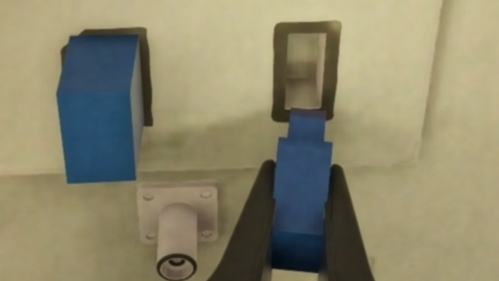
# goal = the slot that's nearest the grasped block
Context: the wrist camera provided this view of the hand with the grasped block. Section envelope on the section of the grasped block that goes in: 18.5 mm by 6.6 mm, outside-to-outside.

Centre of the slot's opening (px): [305, 73]
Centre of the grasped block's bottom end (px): [304, 145]
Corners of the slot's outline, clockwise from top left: [287, 33], [327, 32], [321, 112], [284, 113]
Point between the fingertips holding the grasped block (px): [303, 188]
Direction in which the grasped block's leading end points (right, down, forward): [0.06, -0.58, 0.81]
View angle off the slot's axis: 38.8°
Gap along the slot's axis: 9.5 mm
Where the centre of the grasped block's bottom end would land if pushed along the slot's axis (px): [300, 112]
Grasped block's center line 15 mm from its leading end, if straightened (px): [312, 203]
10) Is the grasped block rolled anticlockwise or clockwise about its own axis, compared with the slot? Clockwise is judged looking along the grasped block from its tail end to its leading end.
Clockwise
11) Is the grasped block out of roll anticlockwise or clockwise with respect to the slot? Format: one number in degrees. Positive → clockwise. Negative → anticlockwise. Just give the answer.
1.6
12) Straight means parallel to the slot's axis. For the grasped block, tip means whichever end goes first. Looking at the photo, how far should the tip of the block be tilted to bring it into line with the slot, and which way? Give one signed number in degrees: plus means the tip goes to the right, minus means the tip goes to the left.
-8.9°
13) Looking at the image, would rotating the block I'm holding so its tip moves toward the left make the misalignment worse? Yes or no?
No
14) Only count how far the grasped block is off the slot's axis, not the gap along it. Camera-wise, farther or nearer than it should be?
Farther
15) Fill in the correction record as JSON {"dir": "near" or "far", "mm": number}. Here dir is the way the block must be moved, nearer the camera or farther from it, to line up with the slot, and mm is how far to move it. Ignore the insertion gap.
{"dir": "near", "mm": 9.6}
